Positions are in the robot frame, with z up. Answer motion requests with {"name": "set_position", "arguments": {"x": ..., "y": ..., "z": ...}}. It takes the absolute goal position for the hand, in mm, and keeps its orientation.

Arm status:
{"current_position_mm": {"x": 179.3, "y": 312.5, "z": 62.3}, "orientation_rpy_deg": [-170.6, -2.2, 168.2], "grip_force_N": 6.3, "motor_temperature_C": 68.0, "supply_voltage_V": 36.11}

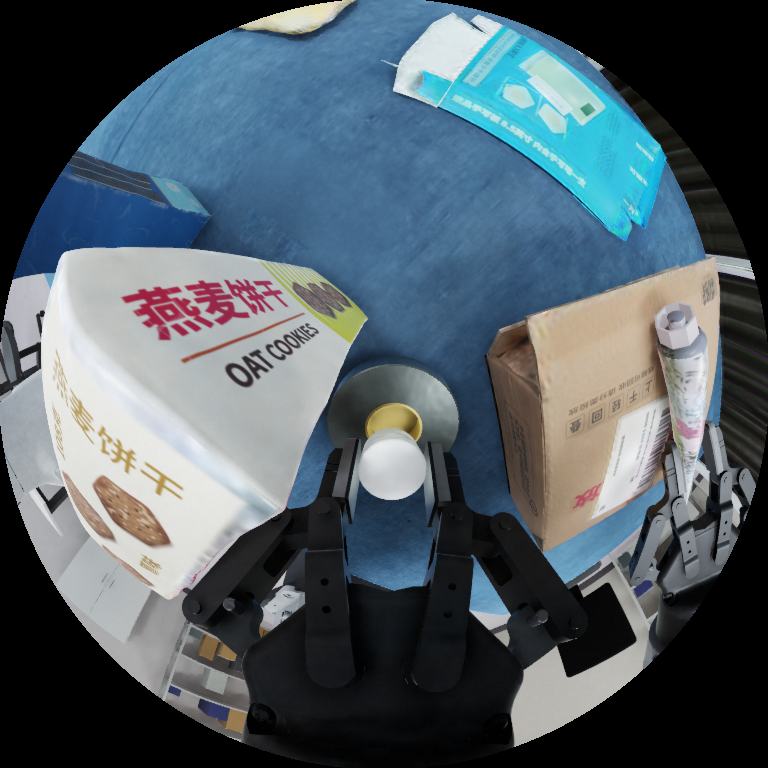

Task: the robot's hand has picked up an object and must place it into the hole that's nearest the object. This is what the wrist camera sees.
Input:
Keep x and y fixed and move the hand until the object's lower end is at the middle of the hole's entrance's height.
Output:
{"name": "set_position", "arguments": {"x": 179.3, "y": 312.5, "z": 35.2}}
